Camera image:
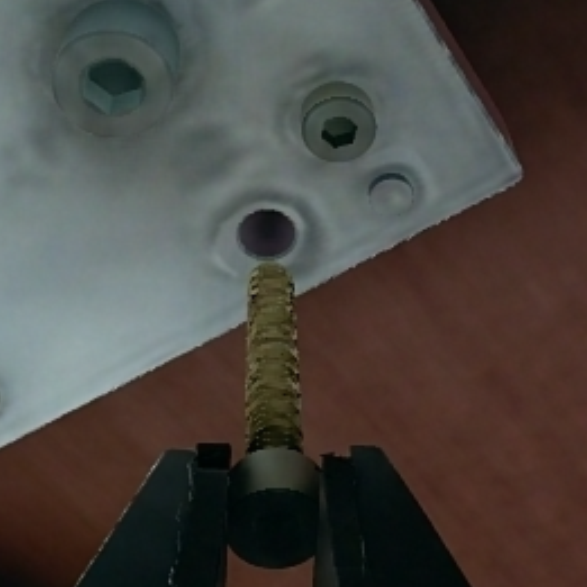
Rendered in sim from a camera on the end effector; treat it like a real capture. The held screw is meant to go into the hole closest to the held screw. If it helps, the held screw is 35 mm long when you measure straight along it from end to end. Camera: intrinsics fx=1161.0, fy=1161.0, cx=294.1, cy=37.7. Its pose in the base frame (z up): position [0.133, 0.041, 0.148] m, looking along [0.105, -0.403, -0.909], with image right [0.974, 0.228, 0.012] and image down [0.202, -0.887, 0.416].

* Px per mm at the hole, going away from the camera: 7.2
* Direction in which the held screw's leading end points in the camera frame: [-0.03, -0.38, 0.93]
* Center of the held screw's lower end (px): (270, 276)
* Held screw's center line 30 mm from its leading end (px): (275, 485)
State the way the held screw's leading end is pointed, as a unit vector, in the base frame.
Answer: [-0.01, -0.05, -1.00]
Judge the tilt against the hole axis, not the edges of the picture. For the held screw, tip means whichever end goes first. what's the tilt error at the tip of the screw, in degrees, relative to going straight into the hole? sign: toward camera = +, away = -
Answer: -3°
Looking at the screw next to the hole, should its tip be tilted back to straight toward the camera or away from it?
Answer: Its tip should be tilted back toward the camera.
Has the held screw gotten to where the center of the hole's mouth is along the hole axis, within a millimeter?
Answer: No
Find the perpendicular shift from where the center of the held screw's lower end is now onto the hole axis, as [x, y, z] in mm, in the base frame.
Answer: [0.2, -3.3, 0.0]
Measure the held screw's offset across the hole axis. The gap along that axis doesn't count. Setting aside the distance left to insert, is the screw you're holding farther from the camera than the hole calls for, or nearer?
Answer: Nearer
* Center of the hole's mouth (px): (266, 235)
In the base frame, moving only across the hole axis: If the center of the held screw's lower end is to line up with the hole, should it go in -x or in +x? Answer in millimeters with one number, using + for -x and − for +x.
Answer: -0.2
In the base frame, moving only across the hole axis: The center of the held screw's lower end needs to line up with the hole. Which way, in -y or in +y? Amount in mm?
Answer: -y, 3.3 mm
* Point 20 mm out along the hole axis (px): (264, 349)
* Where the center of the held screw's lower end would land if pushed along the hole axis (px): (271, 211)
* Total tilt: 3°
